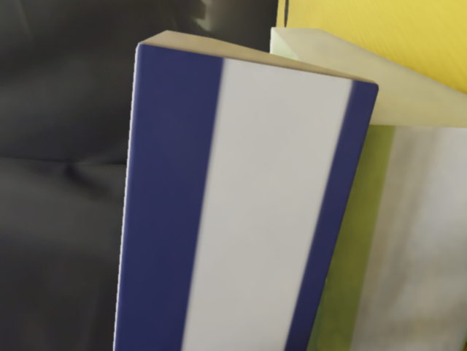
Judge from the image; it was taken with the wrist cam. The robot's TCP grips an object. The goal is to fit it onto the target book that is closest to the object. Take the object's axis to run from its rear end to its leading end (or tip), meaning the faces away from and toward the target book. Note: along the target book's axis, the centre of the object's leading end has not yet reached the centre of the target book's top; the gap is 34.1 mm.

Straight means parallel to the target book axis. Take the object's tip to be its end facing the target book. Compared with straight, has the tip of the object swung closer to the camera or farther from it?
farther
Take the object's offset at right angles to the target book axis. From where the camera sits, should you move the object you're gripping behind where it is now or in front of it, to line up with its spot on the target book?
Behind
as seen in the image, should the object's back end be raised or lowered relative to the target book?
it should be lowered.
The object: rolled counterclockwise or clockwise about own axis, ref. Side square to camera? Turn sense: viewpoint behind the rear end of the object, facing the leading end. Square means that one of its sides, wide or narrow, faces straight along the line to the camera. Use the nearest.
Clockwise
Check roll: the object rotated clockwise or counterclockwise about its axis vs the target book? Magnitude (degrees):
5 deg counterclockwise
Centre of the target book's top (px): (276, 179)
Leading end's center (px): (216, 202)
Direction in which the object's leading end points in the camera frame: [0.98, 0.10, 0.20]
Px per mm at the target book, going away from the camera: 0.2
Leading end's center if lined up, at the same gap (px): (220, 178)
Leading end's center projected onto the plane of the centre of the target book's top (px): (281, 204)
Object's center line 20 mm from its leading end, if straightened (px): (178, 200)
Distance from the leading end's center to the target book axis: 0.035 m
